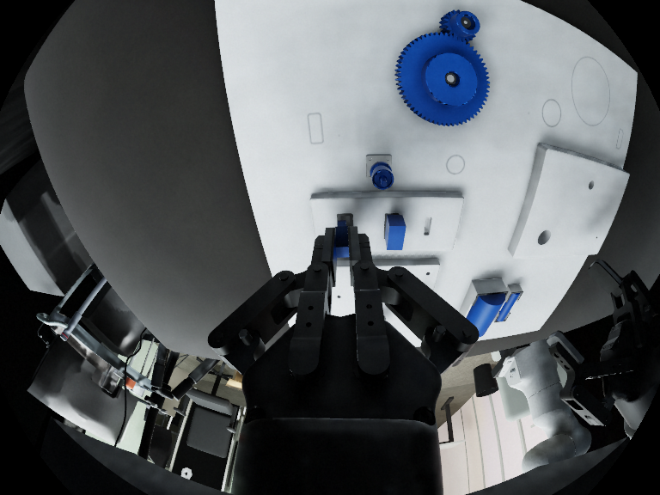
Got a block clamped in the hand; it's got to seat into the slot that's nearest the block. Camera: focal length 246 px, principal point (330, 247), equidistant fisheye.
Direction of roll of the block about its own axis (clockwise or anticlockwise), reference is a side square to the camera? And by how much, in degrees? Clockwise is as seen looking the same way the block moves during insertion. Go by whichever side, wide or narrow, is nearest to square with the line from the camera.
anticlockwise, 3°

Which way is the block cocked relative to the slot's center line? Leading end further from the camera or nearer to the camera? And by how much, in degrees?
nearer, 3°

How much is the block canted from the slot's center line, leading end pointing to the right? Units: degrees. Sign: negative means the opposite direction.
-3

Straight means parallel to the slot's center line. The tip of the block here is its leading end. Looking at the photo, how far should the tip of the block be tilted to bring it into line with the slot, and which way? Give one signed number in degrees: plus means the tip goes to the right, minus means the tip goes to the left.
3°

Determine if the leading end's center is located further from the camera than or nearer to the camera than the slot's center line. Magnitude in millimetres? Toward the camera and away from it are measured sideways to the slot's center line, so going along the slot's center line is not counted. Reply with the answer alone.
further, 2 mm

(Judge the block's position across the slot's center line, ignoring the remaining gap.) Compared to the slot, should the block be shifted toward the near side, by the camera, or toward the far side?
Toward the near side, 2 mm.

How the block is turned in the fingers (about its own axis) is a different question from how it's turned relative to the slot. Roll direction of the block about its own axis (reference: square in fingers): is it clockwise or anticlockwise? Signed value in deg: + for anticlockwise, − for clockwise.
0

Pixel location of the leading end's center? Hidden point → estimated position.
(342, 229)

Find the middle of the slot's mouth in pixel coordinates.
(345, 226)

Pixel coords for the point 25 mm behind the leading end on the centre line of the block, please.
(342, 251)

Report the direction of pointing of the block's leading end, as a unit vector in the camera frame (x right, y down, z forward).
[0.04, -0.64, 0.76]

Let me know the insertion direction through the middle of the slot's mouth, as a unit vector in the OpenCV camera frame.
[0.08, -0.61, 0.79]

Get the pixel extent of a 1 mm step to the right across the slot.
1.3

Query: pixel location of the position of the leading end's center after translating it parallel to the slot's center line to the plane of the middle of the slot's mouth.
(342, 228)

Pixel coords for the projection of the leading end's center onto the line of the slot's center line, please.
(345, 228)
